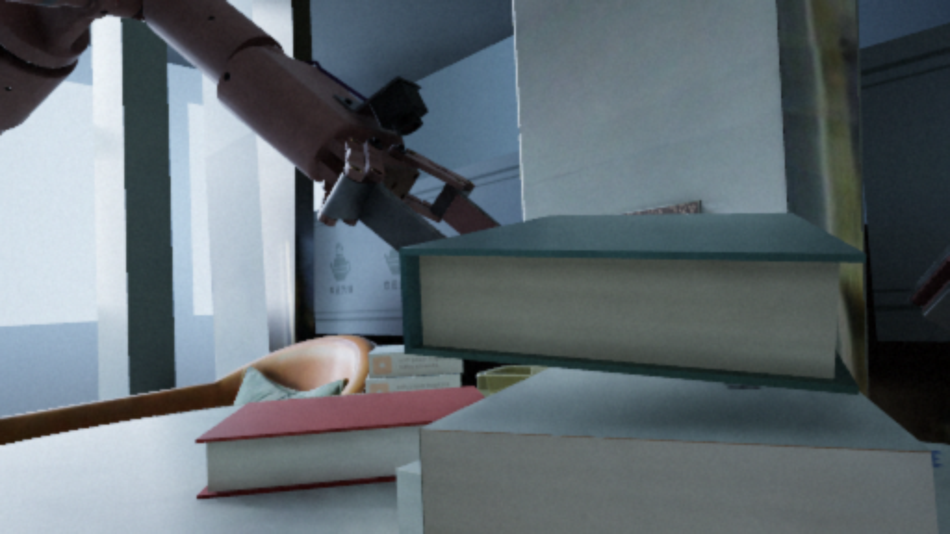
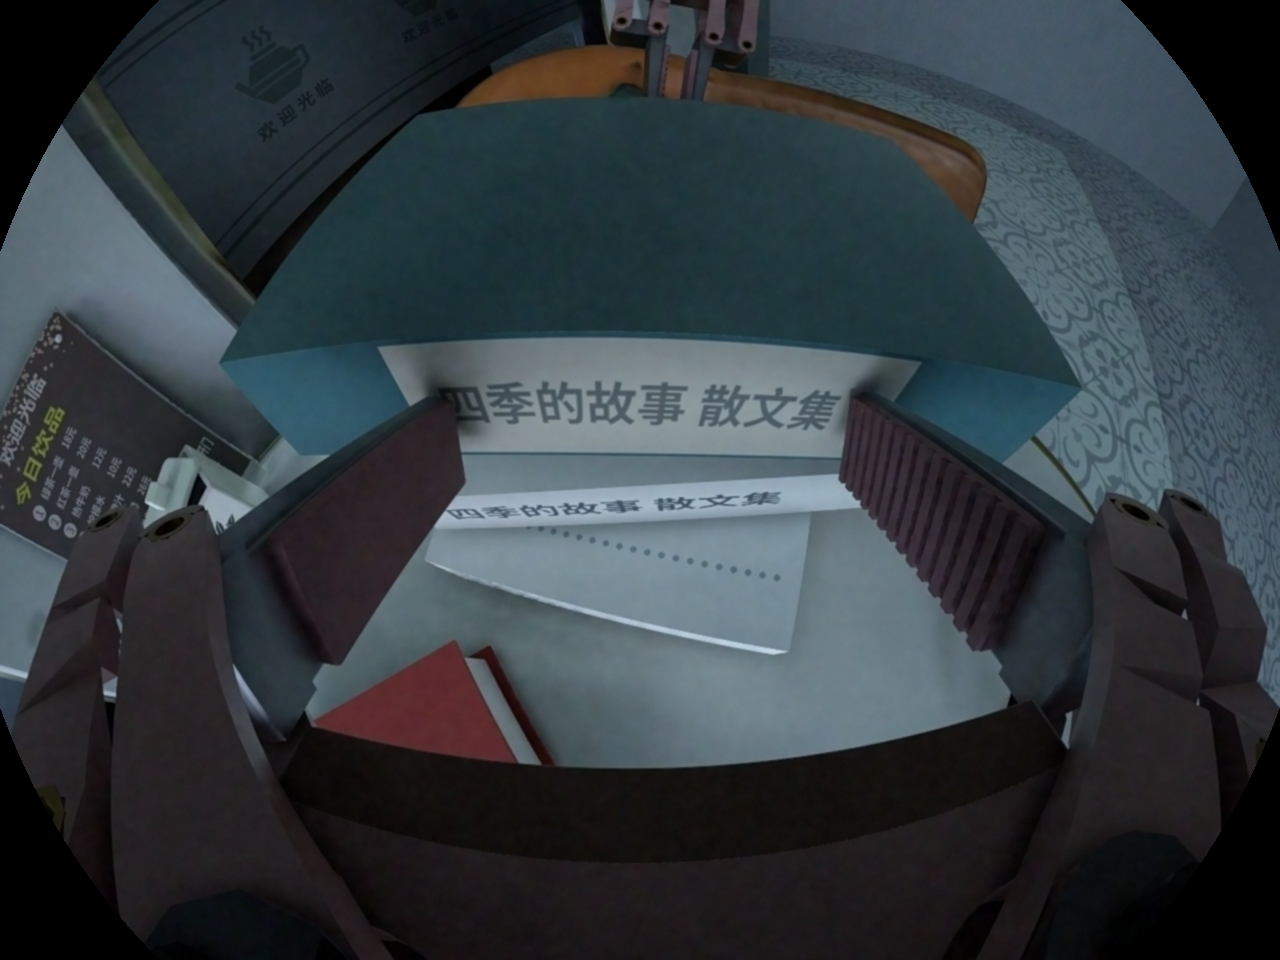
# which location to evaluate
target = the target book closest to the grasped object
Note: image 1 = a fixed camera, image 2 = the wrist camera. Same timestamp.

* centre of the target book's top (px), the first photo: (669, 382)
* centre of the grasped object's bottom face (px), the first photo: (640, 308)
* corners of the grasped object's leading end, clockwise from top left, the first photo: (404, 354), (551, 273), (789, 280), (858, 394)
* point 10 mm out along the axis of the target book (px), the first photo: (667, 362)
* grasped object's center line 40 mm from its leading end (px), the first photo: (640, 230)
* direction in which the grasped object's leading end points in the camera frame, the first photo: [0.03, 0.99, 0.14]
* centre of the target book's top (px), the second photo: (672, 314)
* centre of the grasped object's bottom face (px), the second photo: (662, 269)
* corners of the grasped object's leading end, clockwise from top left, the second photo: (435, 189), (864, 207), (999, 465), (300, 455)
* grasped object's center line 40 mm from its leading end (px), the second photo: (672, 167)
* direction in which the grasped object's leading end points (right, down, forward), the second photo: [-0.04, 0.47, 0.88]
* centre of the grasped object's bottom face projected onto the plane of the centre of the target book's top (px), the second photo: (670, 335)
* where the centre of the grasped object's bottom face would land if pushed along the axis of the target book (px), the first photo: (645, 381)
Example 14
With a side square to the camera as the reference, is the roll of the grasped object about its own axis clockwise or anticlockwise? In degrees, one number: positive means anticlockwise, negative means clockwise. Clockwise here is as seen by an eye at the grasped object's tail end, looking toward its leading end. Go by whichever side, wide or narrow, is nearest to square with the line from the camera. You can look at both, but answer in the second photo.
6
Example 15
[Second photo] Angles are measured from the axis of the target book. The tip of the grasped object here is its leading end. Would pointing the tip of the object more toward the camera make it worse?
Yes
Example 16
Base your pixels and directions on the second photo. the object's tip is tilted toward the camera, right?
yes
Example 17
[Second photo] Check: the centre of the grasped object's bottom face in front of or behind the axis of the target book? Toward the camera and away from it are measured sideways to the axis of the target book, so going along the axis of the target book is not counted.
in front
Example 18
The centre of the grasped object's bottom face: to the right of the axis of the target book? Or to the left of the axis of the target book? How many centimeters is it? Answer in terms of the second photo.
left, 0.18 cm
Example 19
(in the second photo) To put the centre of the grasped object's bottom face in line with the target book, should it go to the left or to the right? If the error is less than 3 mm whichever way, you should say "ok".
ok
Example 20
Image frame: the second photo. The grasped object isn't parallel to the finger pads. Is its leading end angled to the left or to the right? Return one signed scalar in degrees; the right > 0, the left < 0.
-3
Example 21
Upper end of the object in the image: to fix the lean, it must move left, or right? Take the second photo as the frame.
left
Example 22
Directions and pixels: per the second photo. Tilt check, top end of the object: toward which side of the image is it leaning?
Right
